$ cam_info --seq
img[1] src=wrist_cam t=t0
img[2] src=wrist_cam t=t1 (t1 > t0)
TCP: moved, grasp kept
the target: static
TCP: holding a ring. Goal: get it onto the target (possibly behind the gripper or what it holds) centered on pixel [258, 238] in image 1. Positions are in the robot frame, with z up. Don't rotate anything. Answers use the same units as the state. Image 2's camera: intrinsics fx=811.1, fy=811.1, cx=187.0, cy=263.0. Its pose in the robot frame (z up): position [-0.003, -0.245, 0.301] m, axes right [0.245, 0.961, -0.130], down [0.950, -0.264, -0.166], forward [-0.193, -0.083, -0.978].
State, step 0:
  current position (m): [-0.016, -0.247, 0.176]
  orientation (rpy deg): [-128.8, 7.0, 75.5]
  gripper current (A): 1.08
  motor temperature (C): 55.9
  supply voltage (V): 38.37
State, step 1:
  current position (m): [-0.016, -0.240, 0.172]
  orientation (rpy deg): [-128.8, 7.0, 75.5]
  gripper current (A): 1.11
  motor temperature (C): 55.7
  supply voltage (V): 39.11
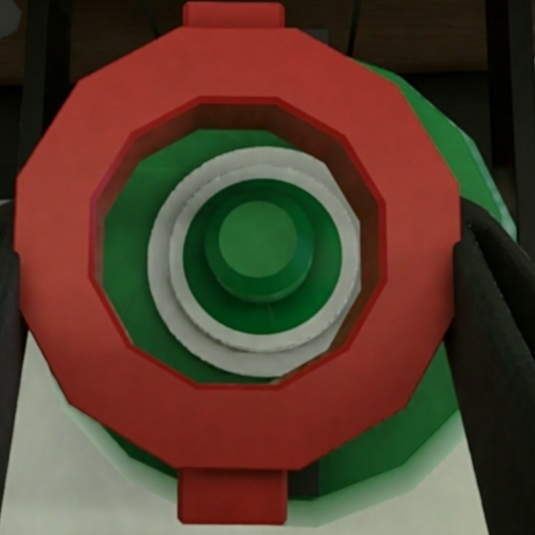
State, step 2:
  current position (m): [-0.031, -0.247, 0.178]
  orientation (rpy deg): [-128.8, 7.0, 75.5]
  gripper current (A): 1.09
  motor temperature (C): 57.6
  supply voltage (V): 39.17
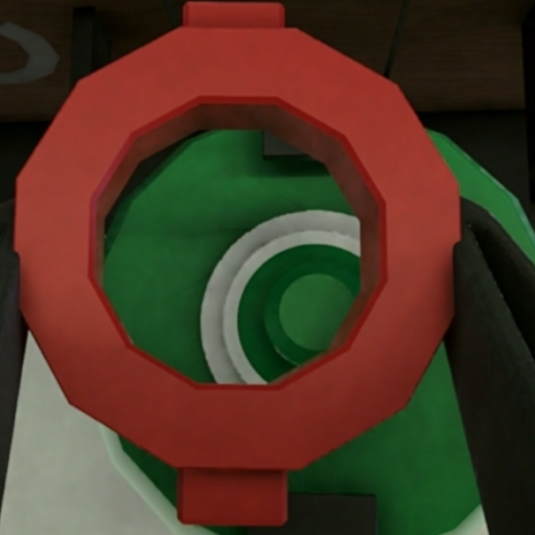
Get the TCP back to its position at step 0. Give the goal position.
[-0.016, -0.247, 0.176]
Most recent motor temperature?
57.6 C
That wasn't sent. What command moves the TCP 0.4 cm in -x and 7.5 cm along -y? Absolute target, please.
[-0.035, -0.322, 0.178]
